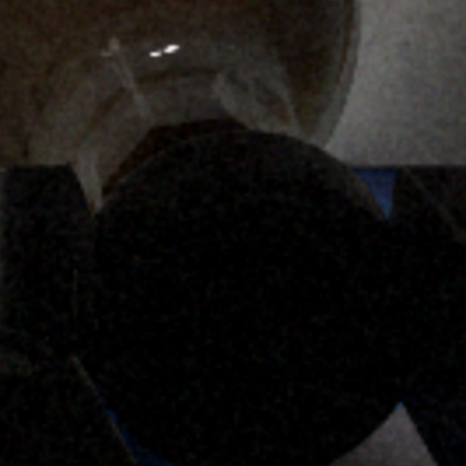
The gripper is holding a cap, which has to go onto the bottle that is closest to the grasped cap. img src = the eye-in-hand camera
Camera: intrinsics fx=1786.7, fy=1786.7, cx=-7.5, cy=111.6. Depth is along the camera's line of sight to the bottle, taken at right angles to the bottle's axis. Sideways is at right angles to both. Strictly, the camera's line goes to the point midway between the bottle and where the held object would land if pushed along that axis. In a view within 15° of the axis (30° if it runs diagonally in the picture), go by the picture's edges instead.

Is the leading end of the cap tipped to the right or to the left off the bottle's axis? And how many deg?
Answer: 0 degrees

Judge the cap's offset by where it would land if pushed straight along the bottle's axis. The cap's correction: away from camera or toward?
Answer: Away from the camera.

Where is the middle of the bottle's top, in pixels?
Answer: (200, 211)

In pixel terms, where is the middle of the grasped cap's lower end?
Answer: (234, 280)

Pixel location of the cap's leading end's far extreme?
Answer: (292, 410)

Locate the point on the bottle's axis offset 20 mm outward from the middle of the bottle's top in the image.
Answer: (237, 294)

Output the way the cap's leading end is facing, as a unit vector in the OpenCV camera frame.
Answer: [-0.05, -0.32, 0.95]

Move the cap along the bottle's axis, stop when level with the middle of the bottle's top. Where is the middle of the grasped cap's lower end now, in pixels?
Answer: (196, 193)

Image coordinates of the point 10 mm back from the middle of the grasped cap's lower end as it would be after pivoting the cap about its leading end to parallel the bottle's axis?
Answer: (256, 328)
